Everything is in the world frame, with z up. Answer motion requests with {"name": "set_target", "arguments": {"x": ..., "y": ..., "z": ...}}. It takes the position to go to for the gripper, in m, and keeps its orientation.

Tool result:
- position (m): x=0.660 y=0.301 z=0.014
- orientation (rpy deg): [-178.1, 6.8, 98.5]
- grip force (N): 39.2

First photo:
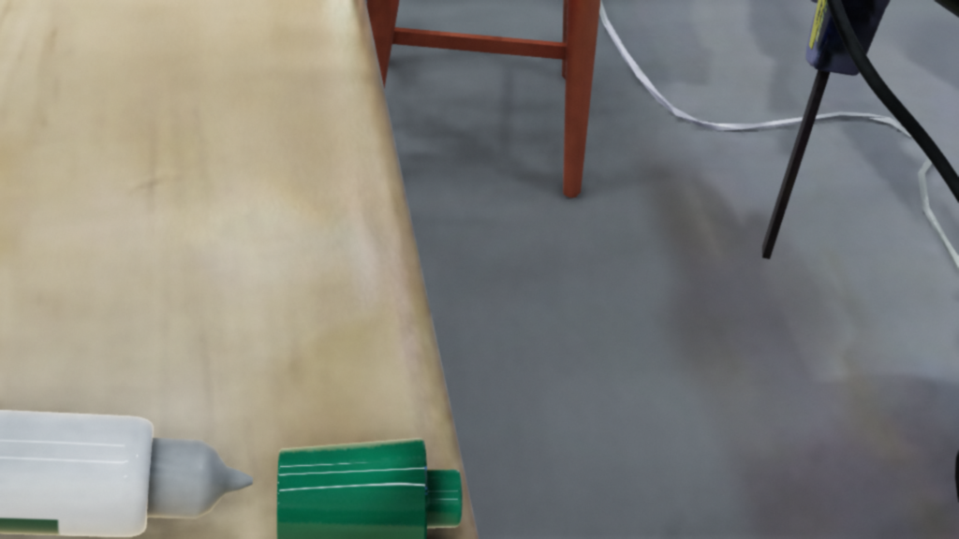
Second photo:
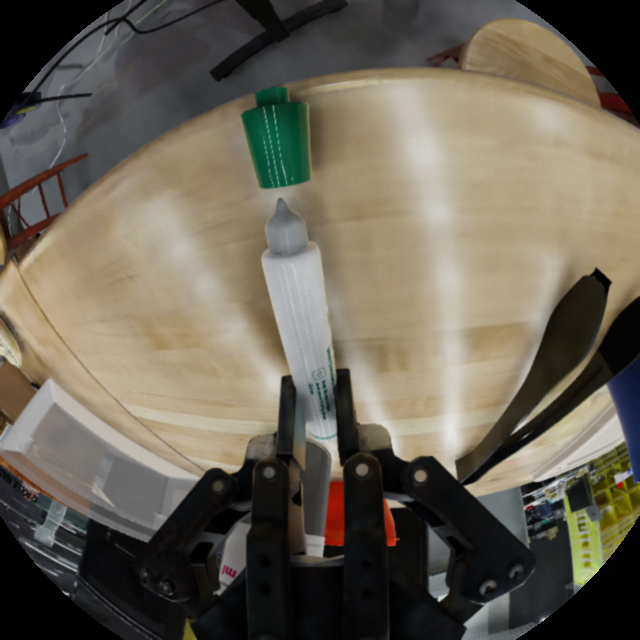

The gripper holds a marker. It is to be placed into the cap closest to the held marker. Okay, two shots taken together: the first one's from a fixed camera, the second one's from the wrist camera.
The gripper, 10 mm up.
{"name": "set_target", "arguments": {"x": 0.660, "y": 0.301, "z": 0.024}}
